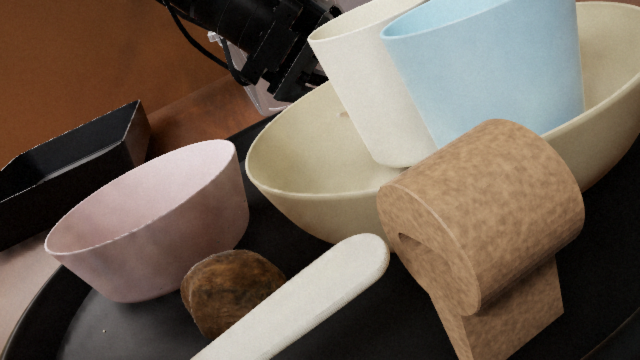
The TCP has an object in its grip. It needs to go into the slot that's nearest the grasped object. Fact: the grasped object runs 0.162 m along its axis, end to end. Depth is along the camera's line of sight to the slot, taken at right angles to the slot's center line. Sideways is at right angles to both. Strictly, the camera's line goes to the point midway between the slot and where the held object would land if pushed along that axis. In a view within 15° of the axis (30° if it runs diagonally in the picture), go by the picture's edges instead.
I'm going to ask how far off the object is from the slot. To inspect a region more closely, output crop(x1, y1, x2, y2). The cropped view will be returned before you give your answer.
crop(180, 40, 490, 350)
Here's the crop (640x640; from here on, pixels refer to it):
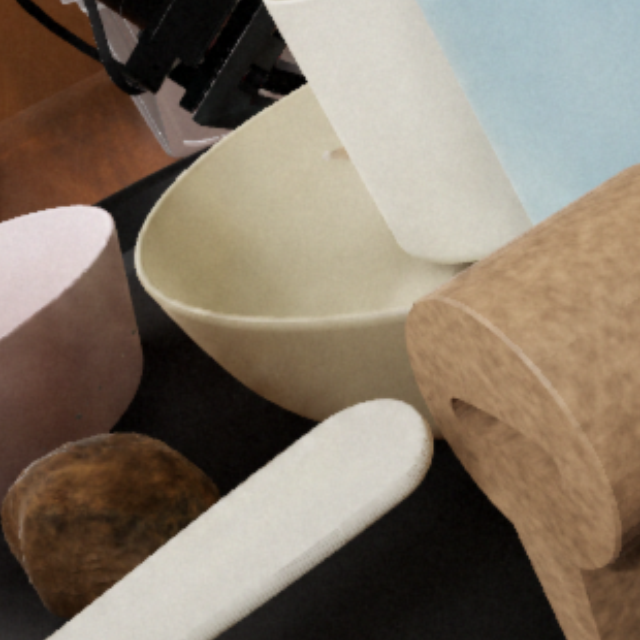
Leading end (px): (415, 410)
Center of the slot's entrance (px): (501, 434)
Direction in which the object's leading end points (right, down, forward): [0.78, -0.58, 0.24]
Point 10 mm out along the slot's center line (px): (441, 475)
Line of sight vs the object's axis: 75°
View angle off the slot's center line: 69°
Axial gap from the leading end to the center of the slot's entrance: 7 mm
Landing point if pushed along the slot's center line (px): (453, 385)
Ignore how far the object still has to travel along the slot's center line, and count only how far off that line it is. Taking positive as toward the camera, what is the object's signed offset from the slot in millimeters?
-4 mm
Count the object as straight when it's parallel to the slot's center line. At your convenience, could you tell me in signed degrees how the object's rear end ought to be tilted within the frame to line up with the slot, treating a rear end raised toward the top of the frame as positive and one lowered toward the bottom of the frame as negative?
+5°
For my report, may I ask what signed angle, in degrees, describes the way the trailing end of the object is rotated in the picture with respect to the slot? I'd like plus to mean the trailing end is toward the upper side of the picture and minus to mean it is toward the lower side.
-5°
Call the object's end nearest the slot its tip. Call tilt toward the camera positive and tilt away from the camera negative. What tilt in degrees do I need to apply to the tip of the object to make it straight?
-3°
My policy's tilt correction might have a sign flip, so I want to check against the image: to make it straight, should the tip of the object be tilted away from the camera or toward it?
The tip should be tilted away from the camera.
